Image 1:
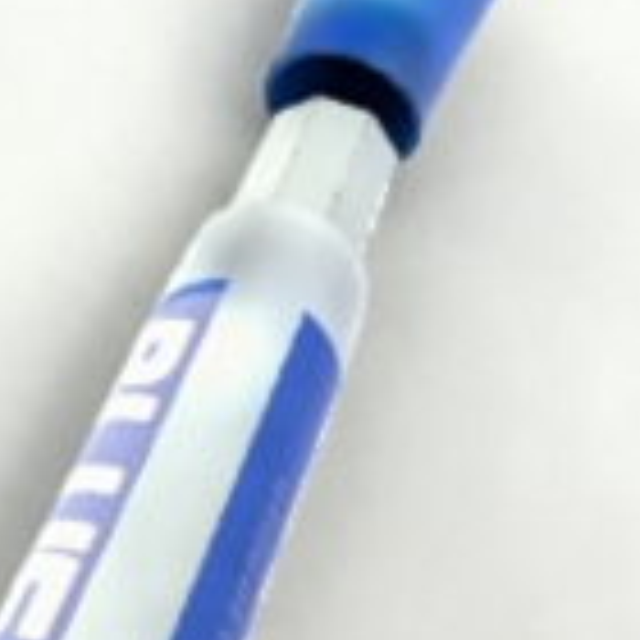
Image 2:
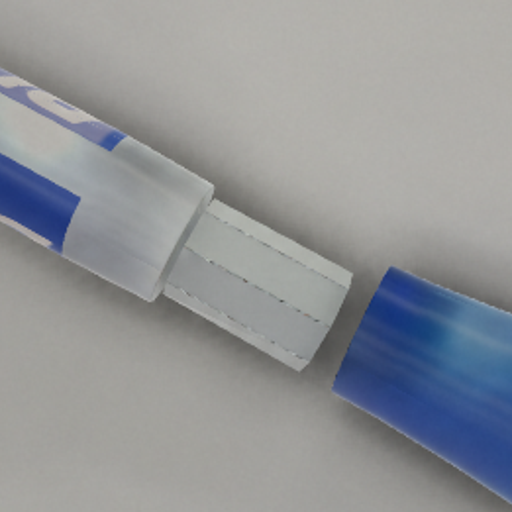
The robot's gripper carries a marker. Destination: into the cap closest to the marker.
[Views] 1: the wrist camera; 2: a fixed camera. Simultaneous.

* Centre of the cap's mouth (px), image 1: [342, 111]
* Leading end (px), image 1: [330, 155]
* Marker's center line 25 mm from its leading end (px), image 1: [259, 317]
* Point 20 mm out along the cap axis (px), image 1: [273, 261]
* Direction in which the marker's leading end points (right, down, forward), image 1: [0.29, -0.58, 0.76]
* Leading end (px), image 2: [326, 322]
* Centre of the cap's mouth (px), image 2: [361, 328]
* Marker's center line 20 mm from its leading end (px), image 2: [174, 238]
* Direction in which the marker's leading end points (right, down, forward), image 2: [0.86, 0.47, -0.20]
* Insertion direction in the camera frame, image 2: [0.84, 0.40, -0.37]
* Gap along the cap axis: 3.9 mm
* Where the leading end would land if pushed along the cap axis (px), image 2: [357, 338]
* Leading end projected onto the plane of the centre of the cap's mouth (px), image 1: [343, 127]

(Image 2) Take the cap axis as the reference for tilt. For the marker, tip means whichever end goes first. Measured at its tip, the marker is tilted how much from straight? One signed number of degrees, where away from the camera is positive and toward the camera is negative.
+11°

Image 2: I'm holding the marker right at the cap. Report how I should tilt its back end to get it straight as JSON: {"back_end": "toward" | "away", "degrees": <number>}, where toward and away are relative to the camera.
{"back_end": "away", "degrees": 11}

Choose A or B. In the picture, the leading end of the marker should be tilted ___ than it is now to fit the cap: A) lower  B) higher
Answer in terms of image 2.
B

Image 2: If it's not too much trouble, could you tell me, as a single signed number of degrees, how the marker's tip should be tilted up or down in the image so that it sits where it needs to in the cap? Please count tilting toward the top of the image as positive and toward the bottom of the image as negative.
+2°
